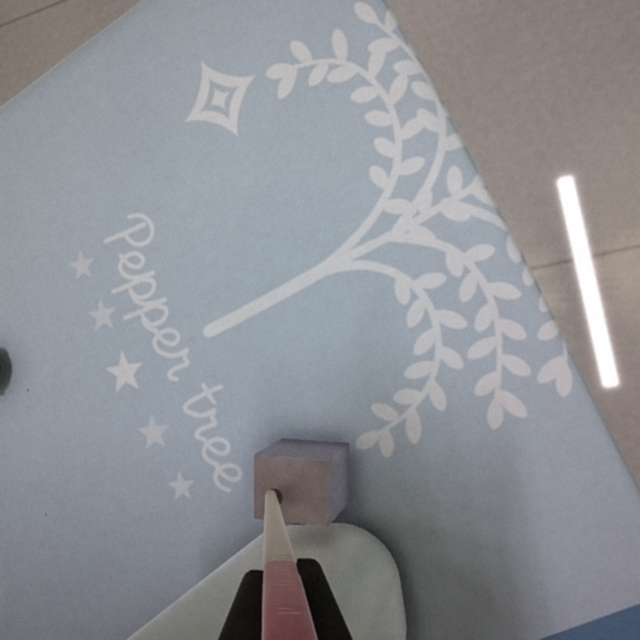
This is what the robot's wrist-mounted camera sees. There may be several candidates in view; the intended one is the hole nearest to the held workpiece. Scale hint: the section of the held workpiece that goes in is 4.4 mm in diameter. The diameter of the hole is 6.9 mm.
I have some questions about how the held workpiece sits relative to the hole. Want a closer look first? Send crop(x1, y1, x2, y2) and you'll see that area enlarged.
crop(200, 460, 300, 560)
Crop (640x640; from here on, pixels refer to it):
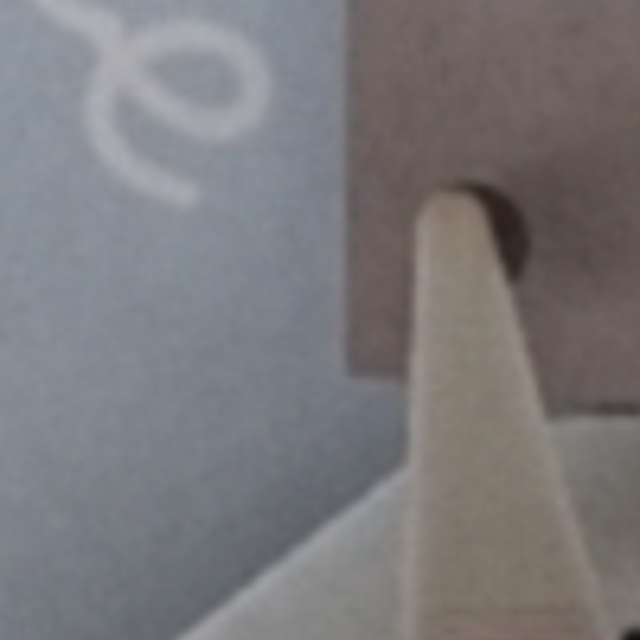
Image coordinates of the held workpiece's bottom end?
[453, 225]
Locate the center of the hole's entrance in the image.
[476, 238]
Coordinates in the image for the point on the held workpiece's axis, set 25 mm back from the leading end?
[457, 265]
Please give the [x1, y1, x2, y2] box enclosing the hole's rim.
[423, 182, 529, 295]
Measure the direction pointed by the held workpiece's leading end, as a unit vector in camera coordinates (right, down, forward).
[-0.08, 0.17, 0.98]
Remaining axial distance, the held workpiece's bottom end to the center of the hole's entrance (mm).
3.8 mm
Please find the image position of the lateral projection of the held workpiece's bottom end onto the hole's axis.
[453, 256]
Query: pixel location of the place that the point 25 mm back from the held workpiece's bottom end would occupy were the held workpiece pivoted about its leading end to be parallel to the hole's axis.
[286, 356]
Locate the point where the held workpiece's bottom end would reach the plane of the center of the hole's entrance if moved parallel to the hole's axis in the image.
[475, 208]
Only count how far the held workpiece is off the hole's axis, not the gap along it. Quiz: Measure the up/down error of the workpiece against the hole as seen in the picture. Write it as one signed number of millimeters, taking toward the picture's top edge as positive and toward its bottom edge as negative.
+1.9 mm
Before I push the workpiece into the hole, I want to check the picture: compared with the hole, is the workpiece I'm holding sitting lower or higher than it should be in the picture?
higher
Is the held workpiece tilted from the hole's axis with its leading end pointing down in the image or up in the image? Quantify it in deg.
12° down
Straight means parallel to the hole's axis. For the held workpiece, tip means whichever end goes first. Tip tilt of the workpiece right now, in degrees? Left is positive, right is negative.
+21°
